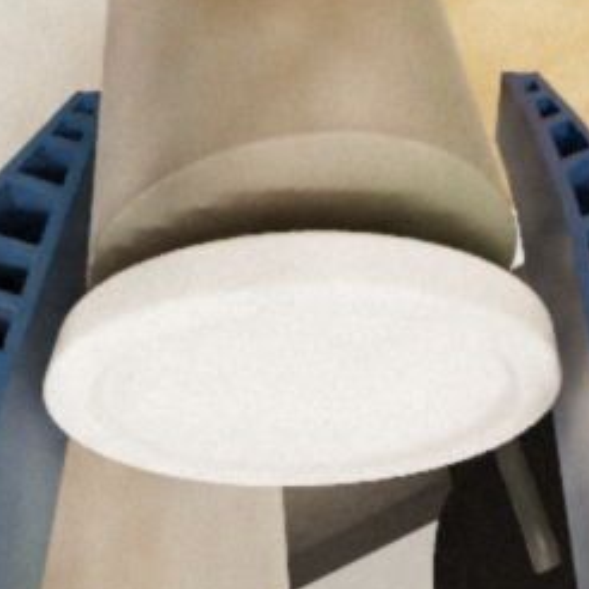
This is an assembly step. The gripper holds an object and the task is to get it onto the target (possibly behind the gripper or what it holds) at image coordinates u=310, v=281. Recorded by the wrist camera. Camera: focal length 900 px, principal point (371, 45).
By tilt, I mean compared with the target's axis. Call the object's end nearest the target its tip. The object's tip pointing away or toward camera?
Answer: toward
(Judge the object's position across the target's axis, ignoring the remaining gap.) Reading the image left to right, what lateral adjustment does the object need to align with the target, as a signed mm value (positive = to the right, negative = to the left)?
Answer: +1.0 mm
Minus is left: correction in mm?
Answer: 1.0 mm
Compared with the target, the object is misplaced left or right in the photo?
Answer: Left
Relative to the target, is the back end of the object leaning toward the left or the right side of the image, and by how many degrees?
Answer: Toward the left side, 7 degrees
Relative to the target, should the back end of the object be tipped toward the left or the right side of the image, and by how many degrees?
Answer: Toward the right side, 7 degrees
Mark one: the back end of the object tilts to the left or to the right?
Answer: left
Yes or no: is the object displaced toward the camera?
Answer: No
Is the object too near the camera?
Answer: No
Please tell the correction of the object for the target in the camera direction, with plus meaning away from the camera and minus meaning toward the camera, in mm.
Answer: -2.0 mm
